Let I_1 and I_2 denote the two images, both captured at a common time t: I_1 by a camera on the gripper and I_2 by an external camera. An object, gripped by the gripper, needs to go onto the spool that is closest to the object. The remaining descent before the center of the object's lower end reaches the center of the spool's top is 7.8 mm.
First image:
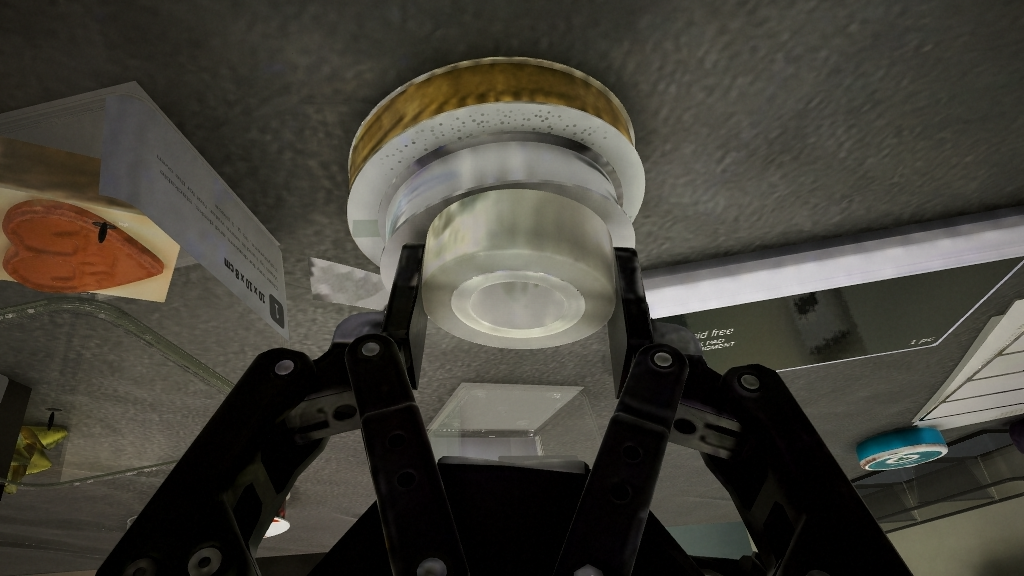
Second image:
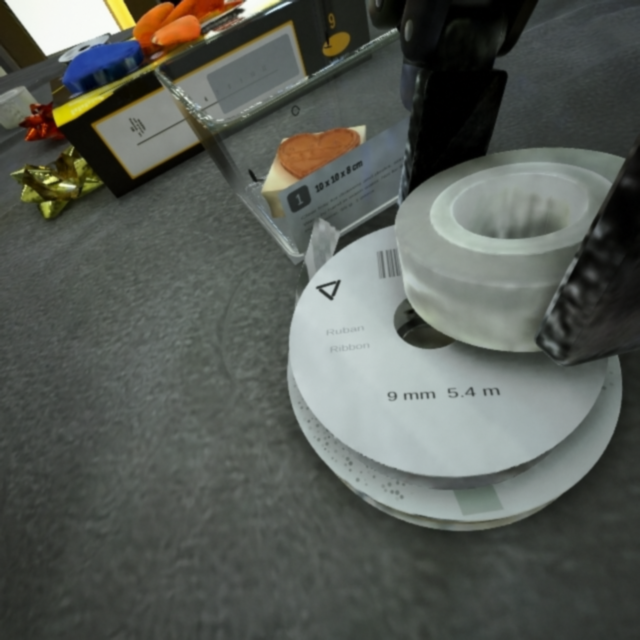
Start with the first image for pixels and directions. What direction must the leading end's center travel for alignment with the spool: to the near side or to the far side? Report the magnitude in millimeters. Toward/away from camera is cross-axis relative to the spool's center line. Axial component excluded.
21.7 mm to the far side

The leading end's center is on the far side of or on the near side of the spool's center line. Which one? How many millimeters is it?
21.7 mm to the near side

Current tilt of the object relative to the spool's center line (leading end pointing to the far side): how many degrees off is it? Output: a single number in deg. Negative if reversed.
+2.0

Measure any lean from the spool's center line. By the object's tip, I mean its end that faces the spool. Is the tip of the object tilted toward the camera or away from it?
away

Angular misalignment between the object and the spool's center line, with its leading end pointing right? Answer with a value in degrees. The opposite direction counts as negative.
+8.8

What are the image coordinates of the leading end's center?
(515, 248)

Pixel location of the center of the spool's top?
(509, 266)

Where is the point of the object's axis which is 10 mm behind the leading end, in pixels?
(514, 277)

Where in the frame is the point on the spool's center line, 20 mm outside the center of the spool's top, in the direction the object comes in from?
(517, 320)

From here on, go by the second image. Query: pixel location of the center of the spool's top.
(428, 318)

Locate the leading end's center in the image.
(505, 268)

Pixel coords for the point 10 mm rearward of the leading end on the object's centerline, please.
(508, 237)

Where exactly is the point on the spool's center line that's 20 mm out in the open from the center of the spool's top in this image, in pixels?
(427, 270)

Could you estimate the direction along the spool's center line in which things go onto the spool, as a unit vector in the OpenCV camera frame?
[0.25, 0.56, 0.79]

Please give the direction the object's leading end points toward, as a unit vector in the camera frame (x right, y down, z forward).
[0.28, 0.67, 0.68]

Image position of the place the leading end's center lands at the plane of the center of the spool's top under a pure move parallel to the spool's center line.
(501, 287)

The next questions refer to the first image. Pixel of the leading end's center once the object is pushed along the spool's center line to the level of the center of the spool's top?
(512, 226)
